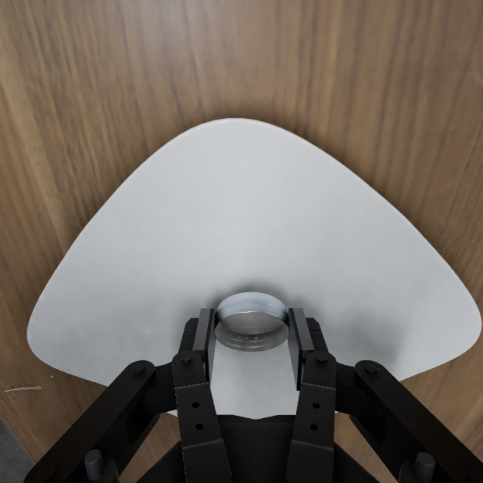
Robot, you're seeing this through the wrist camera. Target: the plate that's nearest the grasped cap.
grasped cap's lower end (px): (251, 312)
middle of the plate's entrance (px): (249, 327)
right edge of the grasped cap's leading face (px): (286, 311)
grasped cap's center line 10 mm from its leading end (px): (251, 328)
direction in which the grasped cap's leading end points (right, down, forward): [0.02, -0.73, 0.69]
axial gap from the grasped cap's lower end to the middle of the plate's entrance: 7.2 mm
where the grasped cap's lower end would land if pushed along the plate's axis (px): (251, 302)
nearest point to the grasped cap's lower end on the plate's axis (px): (249, 337)
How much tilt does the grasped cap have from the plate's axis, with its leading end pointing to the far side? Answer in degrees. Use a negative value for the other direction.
-8.8
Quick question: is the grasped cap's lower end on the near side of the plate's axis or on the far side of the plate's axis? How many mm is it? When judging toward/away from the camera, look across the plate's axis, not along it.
20.9 mm to the near side
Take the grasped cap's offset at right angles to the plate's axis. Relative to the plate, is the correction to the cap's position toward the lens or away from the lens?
Away from the lens
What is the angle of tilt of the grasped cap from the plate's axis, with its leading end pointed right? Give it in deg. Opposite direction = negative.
-0.2
